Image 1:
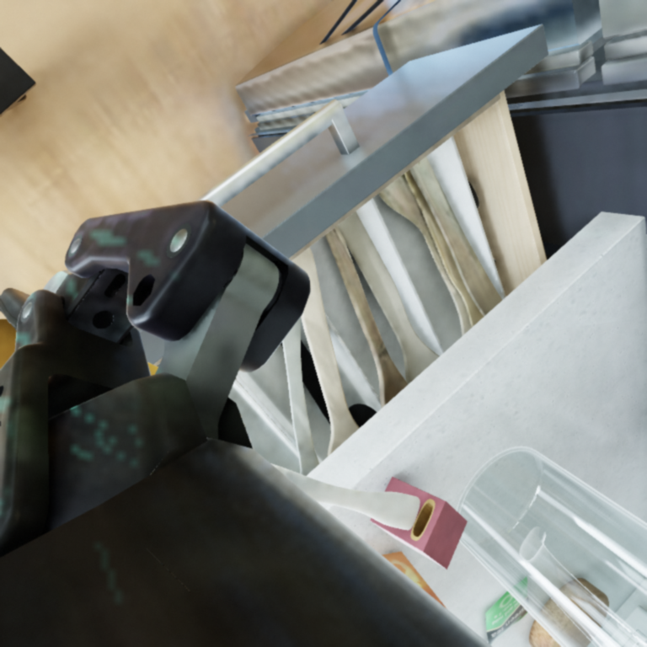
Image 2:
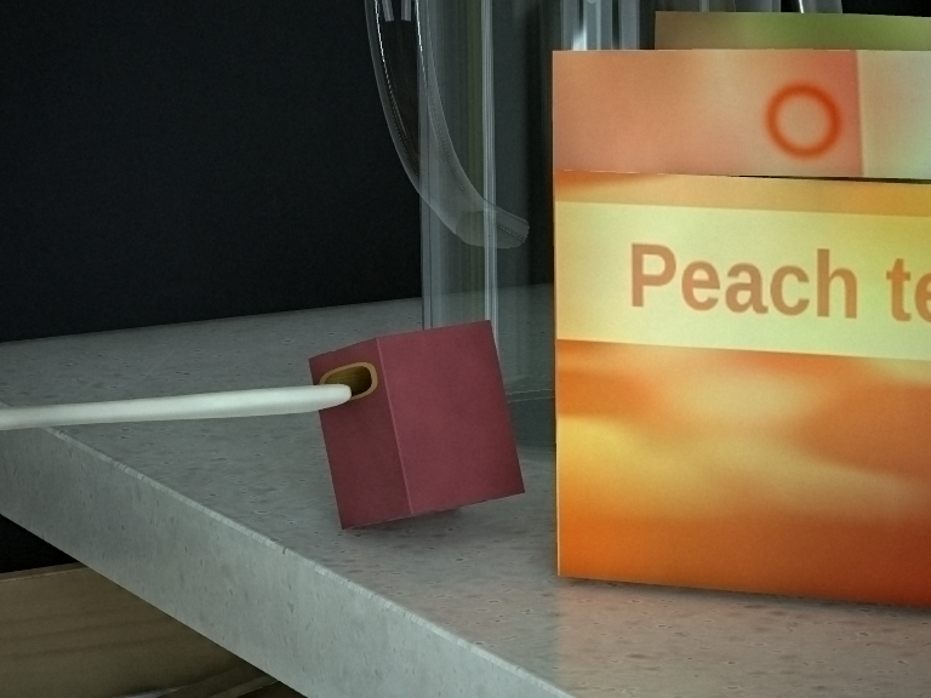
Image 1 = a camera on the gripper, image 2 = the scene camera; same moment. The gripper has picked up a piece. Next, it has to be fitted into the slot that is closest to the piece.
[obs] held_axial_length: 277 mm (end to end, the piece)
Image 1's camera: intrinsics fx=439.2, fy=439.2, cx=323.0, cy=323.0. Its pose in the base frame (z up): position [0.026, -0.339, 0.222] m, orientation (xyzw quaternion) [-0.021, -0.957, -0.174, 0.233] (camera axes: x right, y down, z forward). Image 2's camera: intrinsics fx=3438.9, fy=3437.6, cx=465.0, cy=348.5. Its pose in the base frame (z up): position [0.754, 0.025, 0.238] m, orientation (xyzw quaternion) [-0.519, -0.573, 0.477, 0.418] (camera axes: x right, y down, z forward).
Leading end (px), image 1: (414, 513)
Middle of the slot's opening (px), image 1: (423, 519)
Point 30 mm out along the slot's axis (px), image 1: (402, 502)
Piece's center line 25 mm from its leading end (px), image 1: (394, 509)
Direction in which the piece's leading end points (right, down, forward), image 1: [0.65, 0.39, 0.65]
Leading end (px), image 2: (327, 397)
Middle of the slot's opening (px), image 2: (347, 383)
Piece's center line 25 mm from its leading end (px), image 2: (262, 402)
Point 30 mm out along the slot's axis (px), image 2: (254, 398)
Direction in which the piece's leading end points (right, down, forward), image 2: [0.66, -0.04, 0.75]
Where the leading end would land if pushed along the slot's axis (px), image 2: (350, 394)
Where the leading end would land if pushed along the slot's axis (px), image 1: (419, 517)
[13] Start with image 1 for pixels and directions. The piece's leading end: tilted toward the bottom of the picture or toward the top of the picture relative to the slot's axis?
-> Up
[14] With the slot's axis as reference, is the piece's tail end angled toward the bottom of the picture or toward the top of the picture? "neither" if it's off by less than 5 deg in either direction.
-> Down
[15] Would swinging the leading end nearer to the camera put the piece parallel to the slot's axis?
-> Yes
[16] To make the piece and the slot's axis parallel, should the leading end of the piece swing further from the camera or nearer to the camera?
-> Nearer
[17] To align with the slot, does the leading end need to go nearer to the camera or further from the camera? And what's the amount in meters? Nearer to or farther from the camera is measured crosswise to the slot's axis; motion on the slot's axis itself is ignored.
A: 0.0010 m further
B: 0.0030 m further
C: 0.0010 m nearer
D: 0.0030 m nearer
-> D
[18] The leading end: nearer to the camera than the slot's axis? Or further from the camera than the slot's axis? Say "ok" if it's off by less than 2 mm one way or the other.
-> Further
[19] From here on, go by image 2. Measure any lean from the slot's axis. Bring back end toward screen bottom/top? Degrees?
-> Toward screen bottom, 3.8°
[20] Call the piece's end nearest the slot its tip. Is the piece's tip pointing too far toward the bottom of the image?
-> Yes
